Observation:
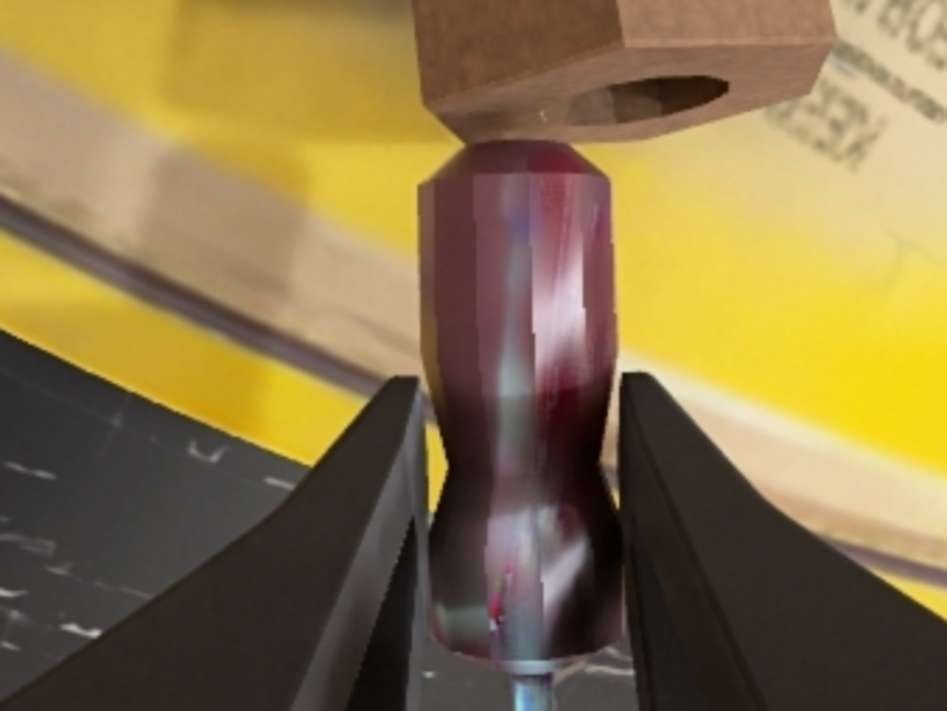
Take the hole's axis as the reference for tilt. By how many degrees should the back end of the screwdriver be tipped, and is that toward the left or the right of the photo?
6°, toward the right.
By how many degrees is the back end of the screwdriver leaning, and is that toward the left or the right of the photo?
6°, toward the left.
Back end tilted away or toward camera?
away
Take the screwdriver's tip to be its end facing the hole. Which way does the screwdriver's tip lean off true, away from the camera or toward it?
Toward
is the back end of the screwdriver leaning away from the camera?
yes
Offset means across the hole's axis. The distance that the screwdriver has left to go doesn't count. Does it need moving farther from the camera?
Yes.
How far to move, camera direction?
3.3 mm away from the camera.
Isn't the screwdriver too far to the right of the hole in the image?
No
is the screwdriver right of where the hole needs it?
no
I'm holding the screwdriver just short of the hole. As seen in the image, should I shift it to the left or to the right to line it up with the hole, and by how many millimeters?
To the right, 13.7 mm
